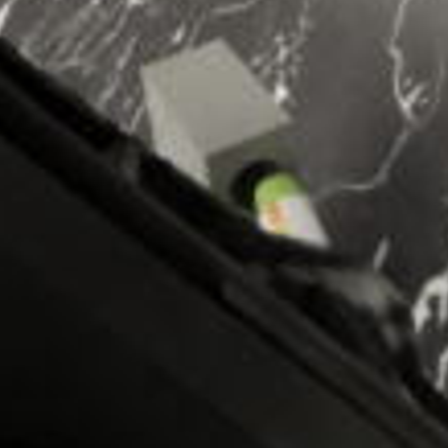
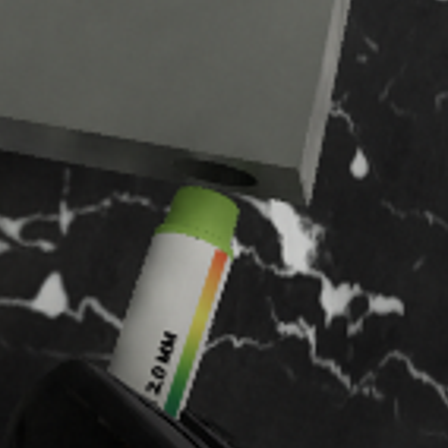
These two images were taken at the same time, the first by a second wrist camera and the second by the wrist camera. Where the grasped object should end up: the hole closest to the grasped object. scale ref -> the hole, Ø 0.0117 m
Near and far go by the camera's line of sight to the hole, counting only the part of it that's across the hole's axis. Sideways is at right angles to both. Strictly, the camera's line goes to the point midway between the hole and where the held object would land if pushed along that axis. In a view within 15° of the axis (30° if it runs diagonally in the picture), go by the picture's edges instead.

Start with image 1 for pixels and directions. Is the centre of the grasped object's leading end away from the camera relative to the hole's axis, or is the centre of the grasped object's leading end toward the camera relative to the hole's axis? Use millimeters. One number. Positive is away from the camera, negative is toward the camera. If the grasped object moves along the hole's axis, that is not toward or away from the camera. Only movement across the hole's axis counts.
2
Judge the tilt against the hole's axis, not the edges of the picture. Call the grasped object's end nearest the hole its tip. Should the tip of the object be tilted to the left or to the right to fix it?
The tip should be tilted to the left.
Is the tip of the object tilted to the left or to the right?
The tip is tilted to the right.
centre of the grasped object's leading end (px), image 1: (275, 190)
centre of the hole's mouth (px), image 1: (255, 184)
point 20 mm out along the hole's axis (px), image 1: (302, 246)
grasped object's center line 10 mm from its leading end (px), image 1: (290, 226)
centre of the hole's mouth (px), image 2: (214, 173)
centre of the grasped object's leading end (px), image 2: (208, 200)
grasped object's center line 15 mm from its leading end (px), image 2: (174, 302)
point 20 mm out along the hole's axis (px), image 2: (180, 320)
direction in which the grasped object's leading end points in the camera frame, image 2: [0.29, -0.86, 0.43]
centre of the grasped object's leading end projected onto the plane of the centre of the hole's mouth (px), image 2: (213, 177)
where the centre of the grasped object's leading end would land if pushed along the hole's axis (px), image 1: (268, 181)
